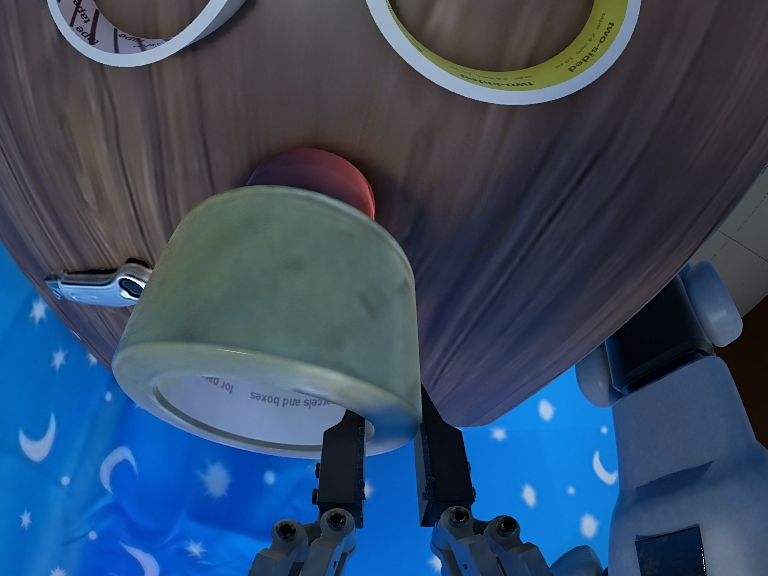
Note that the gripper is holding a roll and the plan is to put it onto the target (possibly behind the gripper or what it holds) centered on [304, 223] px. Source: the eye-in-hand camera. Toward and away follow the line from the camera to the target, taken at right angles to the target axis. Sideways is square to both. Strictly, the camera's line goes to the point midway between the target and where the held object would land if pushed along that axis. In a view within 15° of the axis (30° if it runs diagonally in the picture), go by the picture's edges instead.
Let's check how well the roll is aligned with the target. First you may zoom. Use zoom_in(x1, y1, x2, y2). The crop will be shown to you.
zoom_in(90, 100, 460, 470)
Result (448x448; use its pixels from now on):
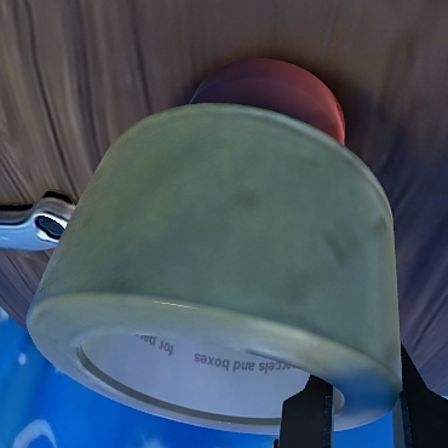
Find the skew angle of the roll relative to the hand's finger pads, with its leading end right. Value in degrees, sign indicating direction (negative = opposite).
0
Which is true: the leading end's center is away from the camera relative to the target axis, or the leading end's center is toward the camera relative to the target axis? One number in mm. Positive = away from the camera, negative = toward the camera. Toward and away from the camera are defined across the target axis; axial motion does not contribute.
+12.4
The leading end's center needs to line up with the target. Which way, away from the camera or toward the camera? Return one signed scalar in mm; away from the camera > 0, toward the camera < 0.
-12.4
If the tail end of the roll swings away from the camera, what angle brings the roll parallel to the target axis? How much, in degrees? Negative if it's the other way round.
+2
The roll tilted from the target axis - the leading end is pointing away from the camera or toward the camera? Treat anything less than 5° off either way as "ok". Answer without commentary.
ok
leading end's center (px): [239, 229]
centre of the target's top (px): [259, 149]
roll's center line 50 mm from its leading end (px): [214, 351]
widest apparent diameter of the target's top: 163 px
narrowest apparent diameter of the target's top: 121 px
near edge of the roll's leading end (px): [272, 107]
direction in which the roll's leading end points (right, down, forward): [0.01, -0.77, 0.64]
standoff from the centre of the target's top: 32.4 mm
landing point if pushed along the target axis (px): [254, 169]
